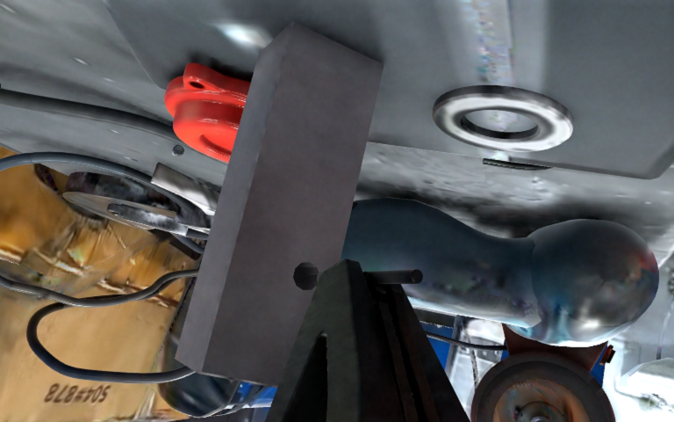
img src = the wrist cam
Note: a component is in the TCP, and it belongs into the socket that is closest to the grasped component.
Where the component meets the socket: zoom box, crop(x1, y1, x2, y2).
crop(240, 150, 440, 350)
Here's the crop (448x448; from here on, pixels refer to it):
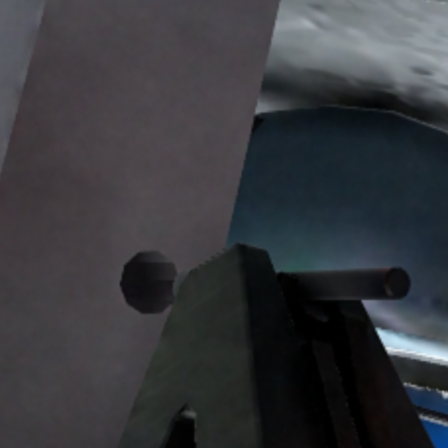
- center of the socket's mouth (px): [150, 282]
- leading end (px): [189, 288]
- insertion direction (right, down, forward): [-0.46, 0.09, 0.89]
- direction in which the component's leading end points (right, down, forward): [-0.46, 0.11, 0.88]
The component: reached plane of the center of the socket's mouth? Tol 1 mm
no
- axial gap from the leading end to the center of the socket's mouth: 18.5 mm
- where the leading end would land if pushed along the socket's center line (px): [118, 286]
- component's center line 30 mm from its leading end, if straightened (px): [349, 292]
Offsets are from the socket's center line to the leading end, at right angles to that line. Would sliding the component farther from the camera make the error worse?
No
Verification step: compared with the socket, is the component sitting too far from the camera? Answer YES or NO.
NO
